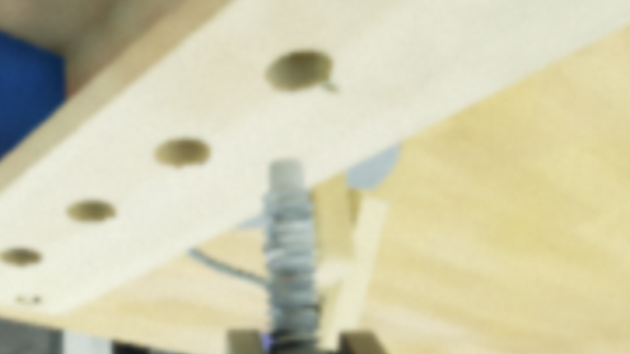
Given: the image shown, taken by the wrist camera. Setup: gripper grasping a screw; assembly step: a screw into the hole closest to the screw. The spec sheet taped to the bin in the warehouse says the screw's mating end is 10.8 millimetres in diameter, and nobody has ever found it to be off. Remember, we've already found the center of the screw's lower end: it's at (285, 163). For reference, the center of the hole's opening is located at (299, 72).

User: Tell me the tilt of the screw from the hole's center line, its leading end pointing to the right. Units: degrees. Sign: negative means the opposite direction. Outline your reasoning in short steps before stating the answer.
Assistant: Leading end at (285, 163)
30 mm back along its center line: (292, 302)
If it were straight, that would be at (298, 295)
The difference has a component of 7.1 px to the left
At about 4.96 px/mm, that's 7.1 / 4.96 = 1.4 mm
Its back end leans asin(1.4 / 30) = 3° that way, so its leading end points to the right
=> +3
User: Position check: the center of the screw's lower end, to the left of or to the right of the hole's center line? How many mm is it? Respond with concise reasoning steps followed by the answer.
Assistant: Leading end at (285, 163), hole at (299, 72)
Gap along the axis ≈ 18.5 mm
Pushed straight in, it lands at (278, 87)
Its miss has a component of 22.5 px to the left
Scale that way ≈ 4.73 px/mm
Offset = 22.5 / 4.73 = 4.8 mm
=> Left, 4.8 mm
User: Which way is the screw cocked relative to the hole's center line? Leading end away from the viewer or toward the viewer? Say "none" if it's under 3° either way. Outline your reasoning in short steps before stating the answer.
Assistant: Leading end at (285, 163)
30 mm back along its center line: (292, 302)
If it were straight, that would be at (298, 295)
The difference has a component of 7.5 px away from the viewer
At about 1.6 px/mm, that's 7.5 / 1.6 = 4.7 mm
Its back end leans asin(4.7 / 30) = 9° that way, so its leading end points toward the viewer
=> Toward
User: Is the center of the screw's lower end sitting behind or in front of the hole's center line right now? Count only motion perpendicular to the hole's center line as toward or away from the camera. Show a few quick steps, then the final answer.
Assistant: Leading end at (285, 163), hole at (299, 72)
Gap along the axis ≈ 18.5 mm
Pushed straight in, it lands at (278, 87)
Its miss has a component of 11.7 px away from the viewer
Scale that way ≈ 2.67 px/mm
Offset = 11.7 / 2.67 = 4.4 mm
=> Behind
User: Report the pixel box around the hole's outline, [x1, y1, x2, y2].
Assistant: [265, 51, 333, 92]
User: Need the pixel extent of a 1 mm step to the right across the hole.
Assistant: 4.8
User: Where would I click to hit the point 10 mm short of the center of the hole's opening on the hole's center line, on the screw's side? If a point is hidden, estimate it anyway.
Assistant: (303, 113)
